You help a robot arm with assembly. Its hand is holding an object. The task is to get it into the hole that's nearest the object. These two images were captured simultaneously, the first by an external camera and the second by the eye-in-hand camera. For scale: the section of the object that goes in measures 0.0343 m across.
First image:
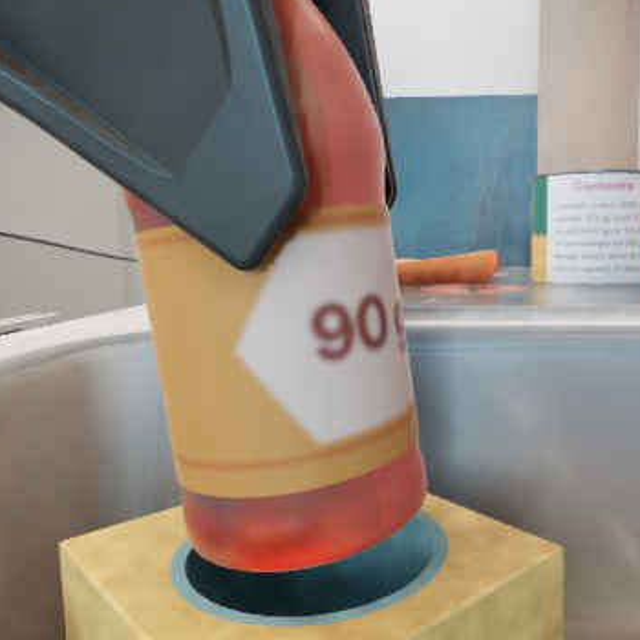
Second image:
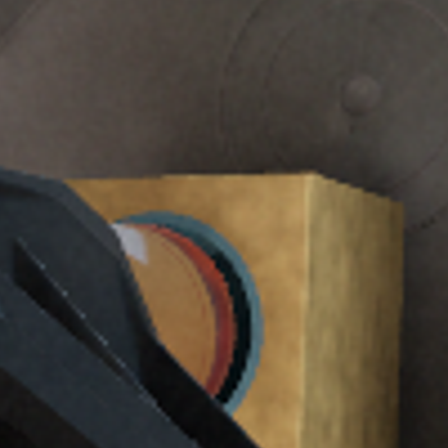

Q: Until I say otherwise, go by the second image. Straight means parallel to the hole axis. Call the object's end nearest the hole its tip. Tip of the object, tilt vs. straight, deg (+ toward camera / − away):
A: -5°
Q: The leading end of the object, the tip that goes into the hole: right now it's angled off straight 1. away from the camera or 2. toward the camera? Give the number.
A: 1
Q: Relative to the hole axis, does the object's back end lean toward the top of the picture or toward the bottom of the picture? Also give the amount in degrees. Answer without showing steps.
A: down, 5 degrees
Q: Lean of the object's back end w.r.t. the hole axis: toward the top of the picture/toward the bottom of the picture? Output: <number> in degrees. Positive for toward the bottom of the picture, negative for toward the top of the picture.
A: 5
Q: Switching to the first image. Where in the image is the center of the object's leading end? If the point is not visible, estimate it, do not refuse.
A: (312, 516)
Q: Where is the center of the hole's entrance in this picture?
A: (313, 545)
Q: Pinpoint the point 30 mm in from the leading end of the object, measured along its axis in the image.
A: (280, 312)
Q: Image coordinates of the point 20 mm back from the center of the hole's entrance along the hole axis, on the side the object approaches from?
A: (309, 412)
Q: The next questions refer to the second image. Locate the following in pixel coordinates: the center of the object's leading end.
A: (139, 329)
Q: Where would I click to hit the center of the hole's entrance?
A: (151, 330)
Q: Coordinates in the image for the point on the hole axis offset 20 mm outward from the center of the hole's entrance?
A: (90, 326)
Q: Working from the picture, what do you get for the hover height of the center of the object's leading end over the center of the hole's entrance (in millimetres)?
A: 4.5 mm
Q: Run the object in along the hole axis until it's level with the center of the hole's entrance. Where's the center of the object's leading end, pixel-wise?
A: (152, 330)
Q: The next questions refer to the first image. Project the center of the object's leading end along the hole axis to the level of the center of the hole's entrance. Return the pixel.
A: (313, 546)
